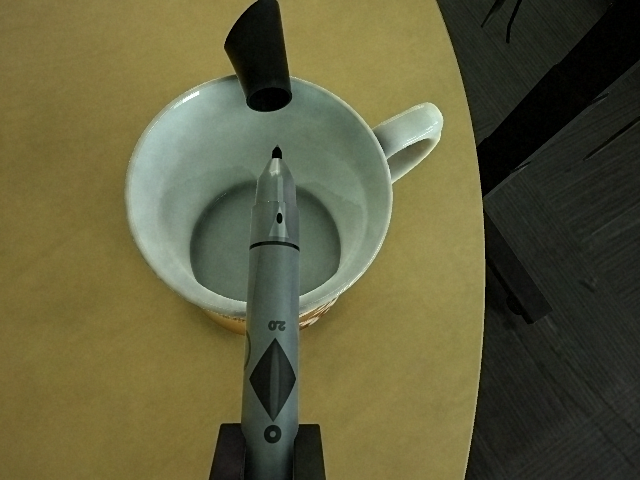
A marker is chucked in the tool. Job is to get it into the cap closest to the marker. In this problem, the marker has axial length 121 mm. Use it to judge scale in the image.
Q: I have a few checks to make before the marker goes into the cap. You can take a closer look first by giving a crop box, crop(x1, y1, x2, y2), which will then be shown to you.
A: crop(170, 50, 380, 260)
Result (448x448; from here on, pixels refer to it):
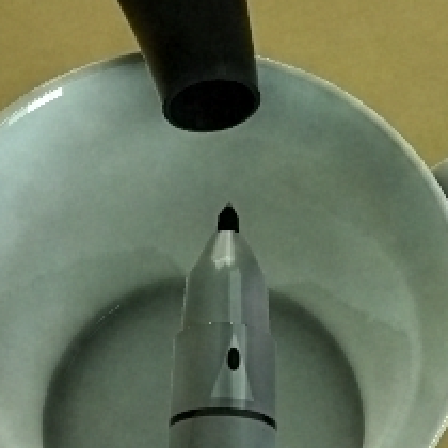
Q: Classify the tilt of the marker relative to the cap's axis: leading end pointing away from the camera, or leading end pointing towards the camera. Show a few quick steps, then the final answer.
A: If it were straight, the marker would be seen about 62° from end-on
It's seen about 58° from end-on
Its back end leans 62 - 58 = 4° towards the camera, so its leading end points away from the camera
So: away
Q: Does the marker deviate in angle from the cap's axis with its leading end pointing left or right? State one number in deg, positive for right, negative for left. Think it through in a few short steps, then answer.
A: Leading end at (229, 200)
30 mm back along its center line: (224, 382)
If it were straight, that would be at (259, 384)
The difference has a component of 34.3 px left
At about 6.91 px/mm, that's 34.3 / 6.91 = 5.0 mm
Its back end leans asin(5.0 / 30) = 10° that way, so its leading end points right
So: 10
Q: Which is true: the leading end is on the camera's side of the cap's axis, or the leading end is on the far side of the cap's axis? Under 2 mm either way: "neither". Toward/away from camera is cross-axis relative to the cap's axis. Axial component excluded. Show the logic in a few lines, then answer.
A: Leading end at (229, 200), cap at (212, 105)
Gap along the axis ≈ 18.7 mm
Pushed straight in, it lands at (211, 95)
Its miss has a component of 9.8 px towards the camera
Scale that way ≈ 3.62 px/mm
Offset = 9.8 / 3.62 = 2.7 mm
So: camera's side
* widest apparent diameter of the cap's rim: 86 px
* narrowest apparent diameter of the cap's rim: 49 px
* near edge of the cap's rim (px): (208, 79)
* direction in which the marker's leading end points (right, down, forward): [-0.01, -0.94, 0.33]
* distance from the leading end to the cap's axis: 2.7 mm
